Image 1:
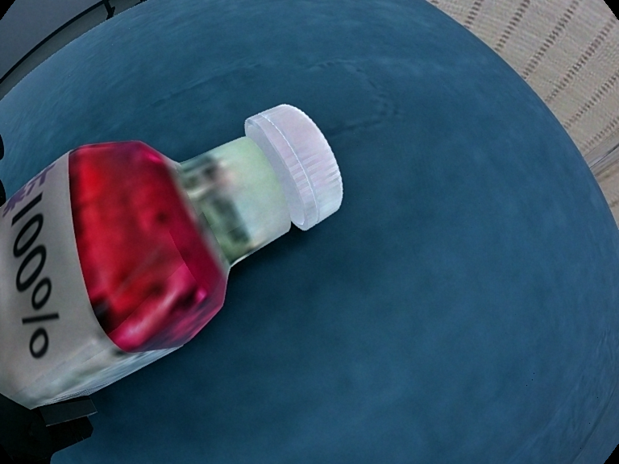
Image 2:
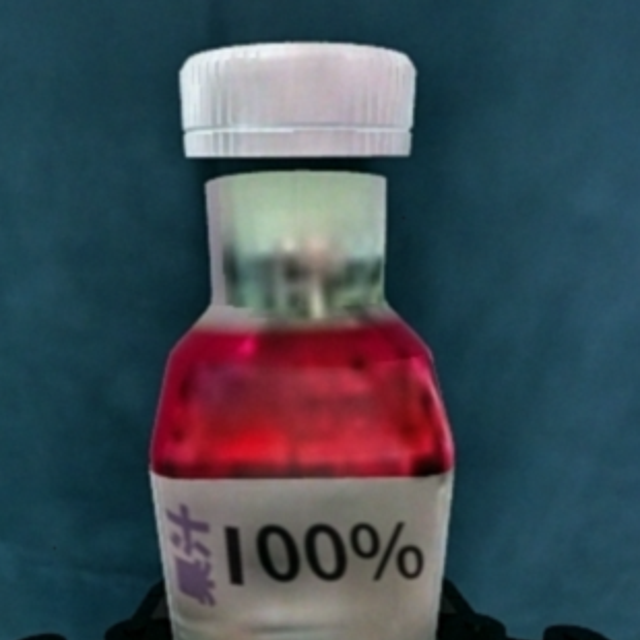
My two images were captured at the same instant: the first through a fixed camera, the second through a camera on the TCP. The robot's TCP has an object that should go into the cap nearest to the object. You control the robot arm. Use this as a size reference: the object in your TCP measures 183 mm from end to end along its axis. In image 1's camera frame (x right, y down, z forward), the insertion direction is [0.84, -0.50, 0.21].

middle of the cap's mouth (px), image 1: (274, 175)
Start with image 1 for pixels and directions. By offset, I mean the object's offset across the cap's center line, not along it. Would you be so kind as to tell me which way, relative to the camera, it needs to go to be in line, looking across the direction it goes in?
Toward the camera
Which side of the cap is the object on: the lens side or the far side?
the far side
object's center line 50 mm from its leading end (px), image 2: (299, 434)
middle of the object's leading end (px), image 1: (262, 185)
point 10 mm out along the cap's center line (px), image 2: (296, 217)
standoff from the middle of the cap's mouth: 4 mm
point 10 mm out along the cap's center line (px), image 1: (245, 191)
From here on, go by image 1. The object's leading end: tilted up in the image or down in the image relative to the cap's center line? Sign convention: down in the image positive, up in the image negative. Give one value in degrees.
2
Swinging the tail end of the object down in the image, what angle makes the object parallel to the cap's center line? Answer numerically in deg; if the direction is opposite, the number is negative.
2
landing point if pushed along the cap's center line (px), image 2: (295, 155)
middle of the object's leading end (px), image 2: (295, 181)
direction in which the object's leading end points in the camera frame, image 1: [0.81, -0.47, 0.34]
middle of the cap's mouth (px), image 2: (297, 154)
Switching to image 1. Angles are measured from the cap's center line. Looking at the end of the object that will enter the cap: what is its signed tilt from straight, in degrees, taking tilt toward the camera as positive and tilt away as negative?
-7°
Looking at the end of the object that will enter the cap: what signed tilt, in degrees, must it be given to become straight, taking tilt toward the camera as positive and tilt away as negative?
7°
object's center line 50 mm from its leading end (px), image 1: (123, 262)
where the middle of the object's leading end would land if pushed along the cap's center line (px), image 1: (274, 179)
